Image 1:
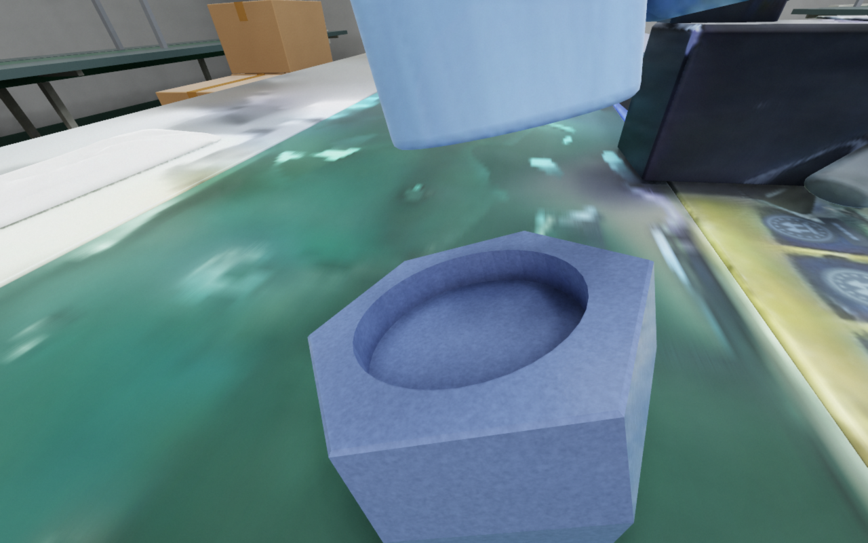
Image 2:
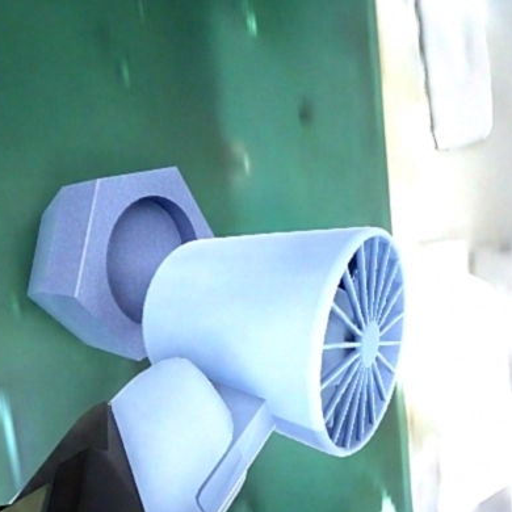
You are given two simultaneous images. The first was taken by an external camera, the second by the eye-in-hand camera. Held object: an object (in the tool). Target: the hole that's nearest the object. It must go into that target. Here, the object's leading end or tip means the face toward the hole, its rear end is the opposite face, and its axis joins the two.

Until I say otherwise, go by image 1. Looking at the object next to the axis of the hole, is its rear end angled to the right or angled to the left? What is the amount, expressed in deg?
4° right
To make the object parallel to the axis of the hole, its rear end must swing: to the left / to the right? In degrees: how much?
4° left
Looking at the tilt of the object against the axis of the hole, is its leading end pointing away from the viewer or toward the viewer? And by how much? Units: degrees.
2° away
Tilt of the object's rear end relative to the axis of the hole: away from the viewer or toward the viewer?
Toward
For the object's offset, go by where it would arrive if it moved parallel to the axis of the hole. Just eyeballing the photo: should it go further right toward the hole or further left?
It should go further left.
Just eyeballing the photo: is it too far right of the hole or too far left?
It's too far right.
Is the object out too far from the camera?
Yes
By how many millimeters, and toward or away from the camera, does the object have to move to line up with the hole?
12.0 mm toward the camera.
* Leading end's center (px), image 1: (505, 120)
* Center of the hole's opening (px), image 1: (462, 301)
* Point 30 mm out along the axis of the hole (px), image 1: (425, 182)
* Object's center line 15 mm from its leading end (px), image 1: (495, 42)
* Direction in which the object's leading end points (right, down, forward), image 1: [0.22, 0.87, 0.44]
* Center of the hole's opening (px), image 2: (158, 263)
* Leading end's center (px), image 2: (199, 315)
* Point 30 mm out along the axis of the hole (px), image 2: (214, 265)
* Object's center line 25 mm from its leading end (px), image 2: (261, 326)
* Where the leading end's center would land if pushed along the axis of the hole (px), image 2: (131, 305)
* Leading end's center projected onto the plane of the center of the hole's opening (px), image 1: (532, 262)
